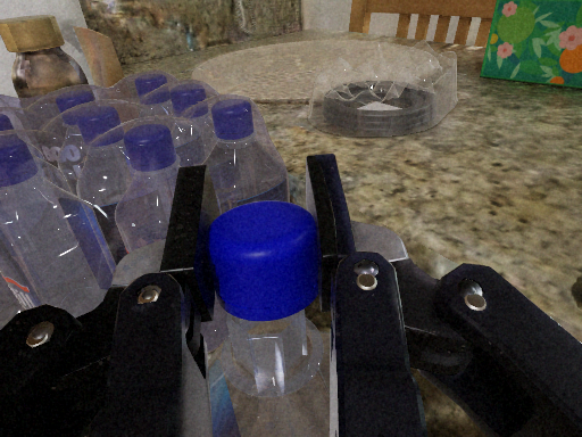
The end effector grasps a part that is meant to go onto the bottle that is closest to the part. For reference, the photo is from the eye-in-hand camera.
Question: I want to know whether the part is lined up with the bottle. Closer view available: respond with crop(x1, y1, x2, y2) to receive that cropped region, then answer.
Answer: crop(160, 180, 350, 370)
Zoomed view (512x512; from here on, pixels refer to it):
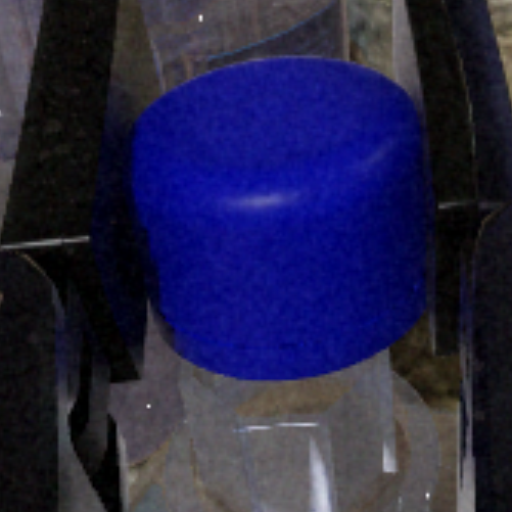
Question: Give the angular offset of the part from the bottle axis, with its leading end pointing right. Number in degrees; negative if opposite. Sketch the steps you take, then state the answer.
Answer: Leading end at x=294, y=283
20 mm back along its center line: x=268, y=114
If it were straight, that would be at x=274, y=127
The difference has a component of 4.3 px left
At about 10.73 px/mm, that's 4.3 / 10.73 = 0.4 mm
Its upper end leans asin(0.4 / 20) = 1° that way, so its leading end points right
So: +1
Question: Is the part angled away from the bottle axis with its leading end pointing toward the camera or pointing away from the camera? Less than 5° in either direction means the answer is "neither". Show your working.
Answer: Leading end at x=294, y=283
20 mm back along its center line: x=268, y=114
If it were straight, that would be at x=274, y=127
The difference has a component of 15.2 px away from the camera
At about 6.12 px/mm, that's 15.2 / 6.12 = 2.5 mm
Its upper end leans asin(2.5 / 20) = 7° that way, so its leading end points toward the camera
So: toward
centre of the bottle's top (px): x=285, y=340
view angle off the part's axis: 53°
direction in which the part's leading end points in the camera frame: [0.09, 0.88, 0.46]
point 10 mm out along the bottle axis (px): x=275, y=273
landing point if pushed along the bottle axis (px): x=300, y=338
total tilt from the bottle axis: 7°
